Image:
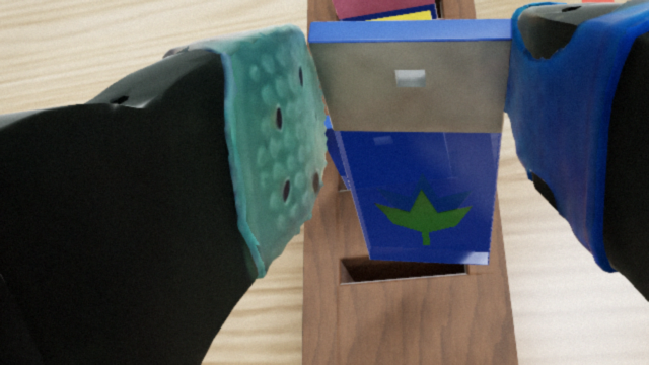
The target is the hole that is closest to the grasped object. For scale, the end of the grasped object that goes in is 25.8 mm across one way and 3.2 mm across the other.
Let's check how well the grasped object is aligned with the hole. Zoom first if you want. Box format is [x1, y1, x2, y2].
[250, 0, 610, 360]
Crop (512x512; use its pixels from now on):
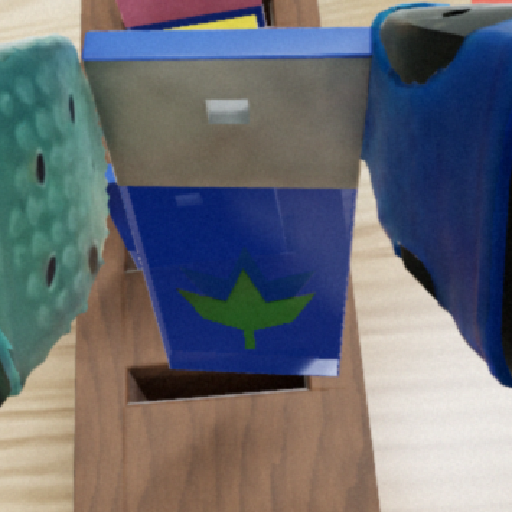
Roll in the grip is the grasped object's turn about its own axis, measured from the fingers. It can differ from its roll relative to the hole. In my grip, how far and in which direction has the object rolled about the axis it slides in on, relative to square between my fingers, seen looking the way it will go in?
7° clockwise
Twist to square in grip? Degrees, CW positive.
-7°
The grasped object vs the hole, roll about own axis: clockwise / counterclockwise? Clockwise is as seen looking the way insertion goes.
clockwise
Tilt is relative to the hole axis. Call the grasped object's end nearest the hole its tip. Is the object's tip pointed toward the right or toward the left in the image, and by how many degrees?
Toward the left, 5°
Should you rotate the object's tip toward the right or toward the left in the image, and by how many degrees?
Toward the right, 5°
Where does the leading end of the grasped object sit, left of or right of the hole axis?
right
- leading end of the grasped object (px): (253, 364)
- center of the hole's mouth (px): (214, 377)
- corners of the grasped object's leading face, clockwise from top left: (171, 350), (339, 358), (339, 377), (169, 369)
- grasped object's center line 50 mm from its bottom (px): (237, 193)
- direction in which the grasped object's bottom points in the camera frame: [0.16, 0.47, 0.87]
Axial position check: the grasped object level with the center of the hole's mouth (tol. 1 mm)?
no
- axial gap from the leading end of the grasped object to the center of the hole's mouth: 4 mm
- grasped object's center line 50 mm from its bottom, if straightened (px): (198, 202)
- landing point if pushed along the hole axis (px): (256, 373)
